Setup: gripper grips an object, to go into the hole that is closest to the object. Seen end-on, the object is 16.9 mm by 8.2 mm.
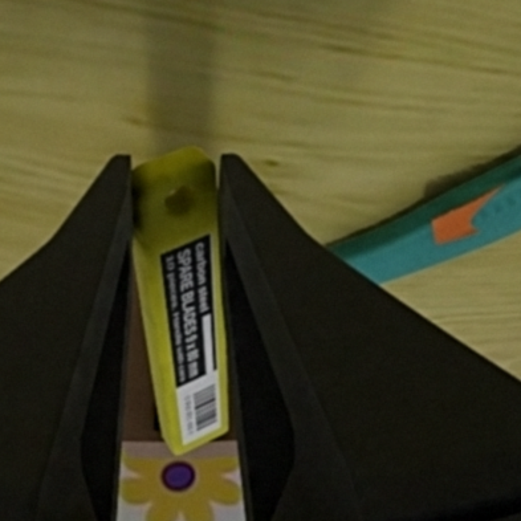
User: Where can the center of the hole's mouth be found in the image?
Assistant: (181, 416)
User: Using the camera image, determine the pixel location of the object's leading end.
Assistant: (195, 434)
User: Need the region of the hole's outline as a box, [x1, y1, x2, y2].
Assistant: [149, 400, 214, 430]
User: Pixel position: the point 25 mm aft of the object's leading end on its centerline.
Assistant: (191, 392)
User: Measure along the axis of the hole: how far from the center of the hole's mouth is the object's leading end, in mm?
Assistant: Hard to tell when looking along the axis: about 0 to 20 mm. A look from the side would help.
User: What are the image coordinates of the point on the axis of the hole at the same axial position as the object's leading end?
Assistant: (181, 412)
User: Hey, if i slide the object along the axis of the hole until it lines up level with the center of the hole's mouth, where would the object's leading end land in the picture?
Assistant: (196, 437)
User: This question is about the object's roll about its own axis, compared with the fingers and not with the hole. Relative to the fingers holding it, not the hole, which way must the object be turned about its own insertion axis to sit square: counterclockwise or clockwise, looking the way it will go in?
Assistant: Clockwise
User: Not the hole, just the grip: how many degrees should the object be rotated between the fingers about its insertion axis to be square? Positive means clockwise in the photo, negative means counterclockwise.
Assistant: 27°
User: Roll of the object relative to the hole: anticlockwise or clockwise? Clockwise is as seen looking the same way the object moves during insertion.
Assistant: Anticlockwise
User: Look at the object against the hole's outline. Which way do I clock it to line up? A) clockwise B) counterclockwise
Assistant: A
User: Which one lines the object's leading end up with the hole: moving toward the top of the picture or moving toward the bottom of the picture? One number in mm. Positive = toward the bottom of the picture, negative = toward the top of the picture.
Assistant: -7
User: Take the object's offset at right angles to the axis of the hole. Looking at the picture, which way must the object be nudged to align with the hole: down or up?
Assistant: Up
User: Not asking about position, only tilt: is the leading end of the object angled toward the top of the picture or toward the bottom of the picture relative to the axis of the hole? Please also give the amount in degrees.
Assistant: 13 degrees down
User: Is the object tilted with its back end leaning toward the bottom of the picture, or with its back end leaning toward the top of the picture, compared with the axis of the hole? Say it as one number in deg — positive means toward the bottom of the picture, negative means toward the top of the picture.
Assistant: -13
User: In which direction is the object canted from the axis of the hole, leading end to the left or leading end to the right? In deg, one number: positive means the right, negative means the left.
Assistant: 1
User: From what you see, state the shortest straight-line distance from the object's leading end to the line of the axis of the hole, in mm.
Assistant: 8
